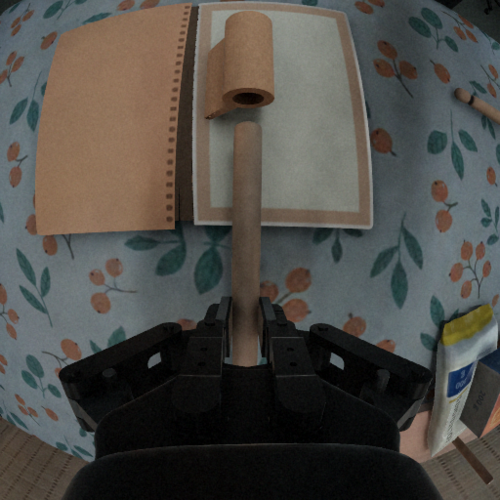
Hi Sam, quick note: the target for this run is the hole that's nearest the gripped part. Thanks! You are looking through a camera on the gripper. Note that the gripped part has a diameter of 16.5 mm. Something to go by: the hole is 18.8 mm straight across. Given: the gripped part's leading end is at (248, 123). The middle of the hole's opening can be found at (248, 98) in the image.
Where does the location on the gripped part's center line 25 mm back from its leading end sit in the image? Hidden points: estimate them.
(247, 163)
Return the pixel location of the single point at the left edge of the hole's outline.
(232, 99)
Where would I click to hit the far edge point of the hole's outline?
(248, 104)
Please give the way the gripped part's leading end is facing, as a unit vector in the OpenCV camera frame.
[0.02, -0.99, -0.14]
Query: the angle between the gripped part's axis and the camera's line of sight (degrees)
69
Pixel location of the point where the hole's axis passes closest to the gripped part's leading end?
(248, 121)
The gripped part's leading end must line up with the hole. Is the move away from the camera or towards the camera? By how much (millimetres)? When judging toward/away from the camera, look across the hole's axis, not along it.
2.1 mm towards
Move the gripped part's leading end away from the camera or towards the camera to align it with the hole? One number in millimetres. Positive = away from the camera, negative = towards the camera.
-2.1
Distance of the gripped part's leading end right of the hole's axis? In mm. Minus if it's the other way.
+0.1
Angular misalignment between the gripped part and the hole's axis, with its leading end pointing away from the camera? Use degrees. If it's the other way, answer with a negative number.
+2
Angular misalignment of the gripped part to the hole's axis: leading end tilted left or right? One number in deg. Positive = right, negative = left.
+1
